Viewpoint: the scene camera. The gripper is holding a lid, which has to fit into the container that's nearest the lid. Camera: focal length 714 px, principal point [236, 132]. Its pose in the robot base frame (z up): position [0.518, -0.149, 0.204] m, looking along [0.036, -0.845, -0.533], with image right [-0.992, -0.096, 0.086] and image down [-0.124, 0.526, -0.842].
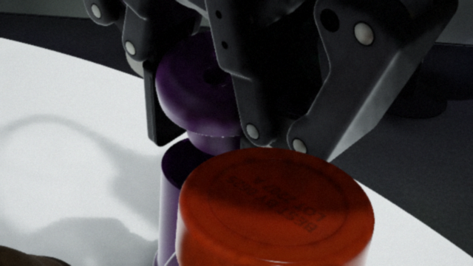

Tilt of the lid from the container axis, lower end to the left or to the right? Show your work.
Lower end at [227, 126]
20 mm back along its center line: [224, 84]
If it were straight, that would be at [231, 77]
The difference has a component of 6.2 px to the left
At about 2.95 px/mm, that's 6.2 / 2.95 = 2.1 mm
Its upper end leans asin(2.1 / 20) = 6° that way, so its lower end points to the right
Final answer: Right

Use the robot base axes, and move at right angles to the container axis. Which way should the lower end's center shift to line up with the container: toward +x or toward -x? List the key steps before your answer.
Move to the right ≈ -1.5 mm, along [-1.00, -0.06, 0.00]
Move away from the viewer ≈ -1.1 mm, along [0.06, -1.00, 0.00]
x: -1.5 × -1.0 + -1.1 × 0.06 = 1.4 mm
Final answer: +x

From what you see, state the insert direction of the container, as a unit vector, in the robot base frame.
[0.00, 0.00, -1.00]

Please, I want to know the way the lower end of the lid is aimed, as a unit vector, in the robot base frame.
[-0.09, -0.23, -0.97]

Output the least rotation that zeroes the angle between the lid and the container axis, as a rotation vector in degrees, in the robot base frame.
[13, -5, 0]

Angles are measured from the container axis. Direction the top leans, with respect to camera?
Toward the camera.

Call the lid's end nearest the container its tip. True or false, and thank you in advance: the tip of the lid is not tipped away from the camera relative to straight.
False

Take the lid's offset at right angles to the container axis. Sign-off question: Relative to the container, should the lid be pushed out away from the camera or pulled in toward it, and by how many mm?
In toward the camera, 1.1 mm
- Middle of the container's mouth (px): [219, 165]
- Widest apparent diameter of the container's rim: 107 px
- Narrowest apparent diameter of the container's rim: 61 px
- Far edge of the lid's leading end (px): [228, 99]
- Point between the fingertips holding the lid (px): [218, 167]
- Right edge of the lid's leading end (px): [267, 127]
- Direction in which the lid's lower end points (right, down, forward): [0.03, 0.70, 0.71]
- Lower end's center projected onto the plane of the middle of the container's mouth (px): [223, 163]
